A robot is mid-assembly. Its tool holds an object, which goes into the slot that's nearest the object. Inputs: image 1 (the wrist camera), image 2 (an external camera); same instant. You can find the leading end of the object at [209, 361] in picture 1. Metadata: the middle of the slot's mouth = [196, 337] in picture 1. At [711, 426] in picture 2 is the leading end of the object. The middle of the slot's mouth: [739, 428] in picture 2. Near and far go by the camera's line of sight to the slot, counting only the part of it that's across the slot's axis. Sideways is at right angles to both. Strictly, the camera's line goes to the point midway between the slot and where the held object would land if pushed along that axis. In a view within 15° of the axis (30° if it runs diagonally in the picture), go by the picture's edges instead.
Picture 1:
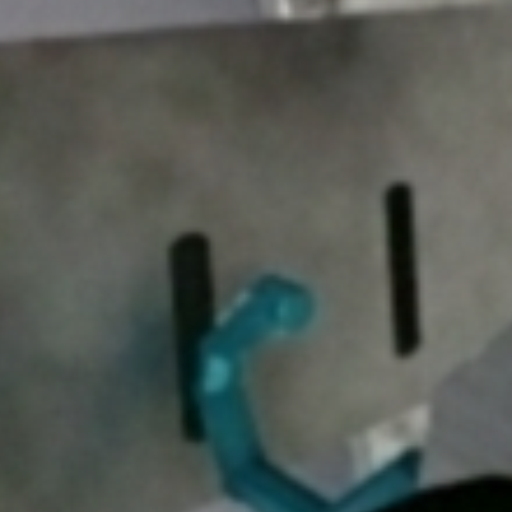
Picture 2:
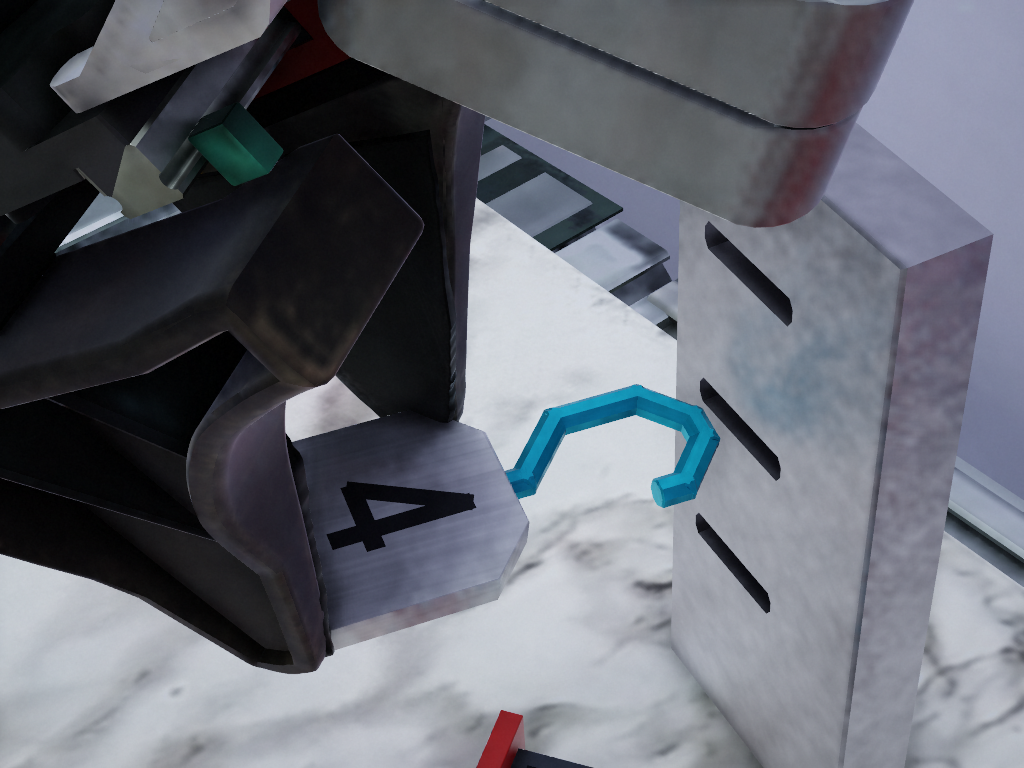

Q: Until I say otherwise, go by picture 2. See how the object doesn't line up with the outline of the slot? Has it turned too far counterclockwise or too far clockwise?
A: clockwise
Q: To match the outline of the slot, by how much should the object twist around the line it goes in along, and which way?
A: Anticlockwise, 11°.
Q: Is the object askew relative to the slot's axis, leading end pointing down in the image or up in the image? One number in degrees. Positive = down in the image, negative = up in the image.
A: 6
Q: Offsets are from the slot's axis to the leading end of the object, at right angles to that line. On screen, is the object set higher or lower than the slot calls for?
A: higher
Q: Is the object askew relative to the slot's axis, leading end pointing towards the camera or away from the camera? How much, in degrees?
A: 1 degree towards
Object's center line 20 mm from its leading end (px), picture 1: [325, 426]
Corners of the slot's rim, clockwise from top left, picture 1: [167, 238], [208, 227], [224, 432], [184, 449]
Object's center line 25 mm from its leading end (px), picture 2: [567, 468]
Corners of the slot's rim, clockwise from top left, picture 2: [700, 373], [781, 460], [779, 484], [699, 397]
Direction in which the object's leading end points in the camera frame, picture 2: [0.92, -0.25, 0.29]
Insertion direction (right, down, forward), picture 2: [0.88, -0.34, 0.32]
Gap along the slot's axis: 4.5 mm
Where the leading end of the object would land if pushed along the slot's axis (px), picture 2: [735, 416]
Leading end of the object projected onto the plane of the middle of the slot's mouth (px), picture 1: [186, 352]
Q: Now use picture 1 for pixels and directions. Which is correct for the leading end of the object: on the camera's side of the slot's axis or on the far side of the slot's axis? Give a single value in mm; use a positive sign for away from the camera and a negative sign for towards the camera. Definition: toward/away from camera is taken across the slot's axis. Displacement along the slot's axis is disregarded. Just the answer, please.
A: -0.6
